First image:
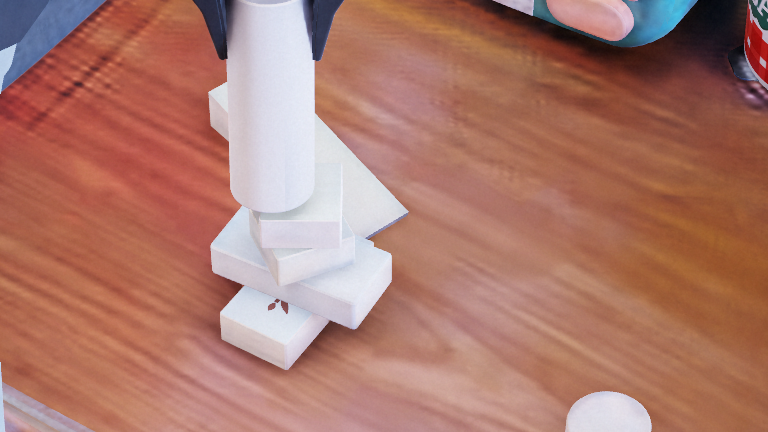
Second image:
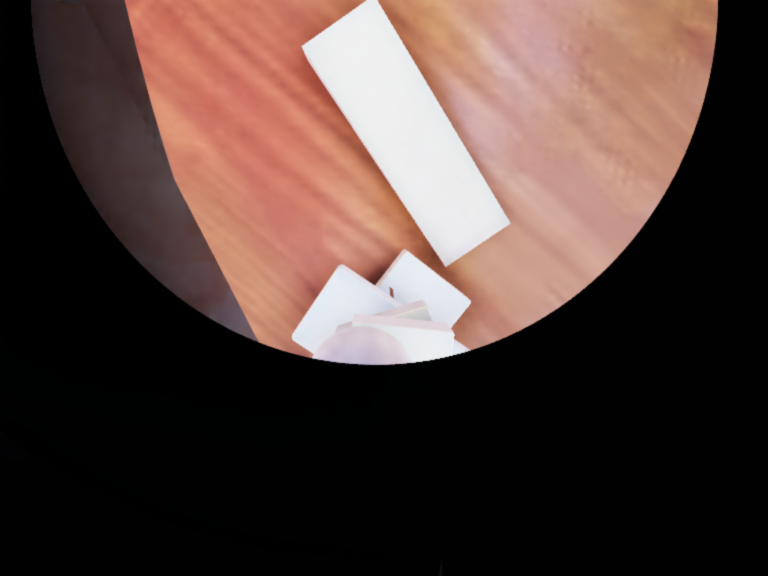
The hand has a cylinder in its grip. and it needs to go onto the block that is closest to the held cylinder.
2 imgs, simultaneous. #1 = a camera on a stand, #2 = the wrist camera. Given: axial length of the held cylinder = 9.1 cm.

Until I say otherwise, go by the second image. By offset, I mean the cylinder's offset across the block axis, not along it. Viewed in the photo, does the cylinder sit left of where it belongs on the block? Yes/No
Yes
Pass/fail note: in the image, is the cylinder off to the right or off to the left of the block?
Off to the left
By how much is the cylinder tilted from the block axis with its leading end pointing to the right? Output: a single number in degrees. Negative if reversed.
-1
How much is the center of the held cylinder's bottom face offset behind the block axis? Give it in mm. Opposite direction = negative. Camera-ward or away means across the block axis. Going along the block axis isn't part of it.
-1
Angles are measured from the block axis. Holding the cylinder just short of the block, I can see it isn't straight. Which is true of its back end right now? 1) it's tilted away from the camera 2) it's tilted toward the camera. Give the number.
2
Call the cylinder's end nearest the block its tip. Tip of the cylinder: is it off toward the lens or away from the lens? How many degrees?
Away from the lens, 5°
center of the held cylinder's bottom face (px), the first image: [272, 187]
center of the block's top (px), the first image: [301, 191]
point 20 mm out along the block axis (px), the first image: [299, 151]
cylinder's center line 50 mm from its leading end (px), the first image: [268, 76]
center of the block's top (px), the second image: [397, 378]
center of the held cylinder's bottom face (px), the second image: [361, 379]
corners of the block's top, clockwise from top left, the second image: [351, 321], [455, 331], [442, 433], [341, 423]
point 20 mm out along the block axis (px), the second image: [401, 399]
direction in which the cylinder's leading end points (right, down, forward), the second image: [-0.03, -0.04, 1.00]
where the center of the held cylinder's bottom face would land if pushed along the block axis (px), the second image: [361, 377]
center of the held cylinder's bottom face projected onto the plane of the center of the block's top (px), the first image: [272, 192]
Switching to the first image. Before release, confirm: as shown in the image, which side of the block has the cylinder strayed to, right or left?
Left
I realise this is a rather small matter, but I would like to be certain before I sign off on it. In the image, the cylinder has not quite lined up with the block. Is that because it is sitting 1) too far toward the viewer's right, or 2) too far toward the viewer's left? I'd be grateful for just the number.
2
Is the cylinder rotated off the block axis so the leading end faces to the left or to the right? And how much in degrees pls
0 degrees
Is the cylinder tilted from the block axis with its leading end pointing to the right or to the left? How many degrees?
0 degrees
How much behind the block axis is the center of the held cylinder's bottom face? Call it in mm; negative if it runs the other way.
0
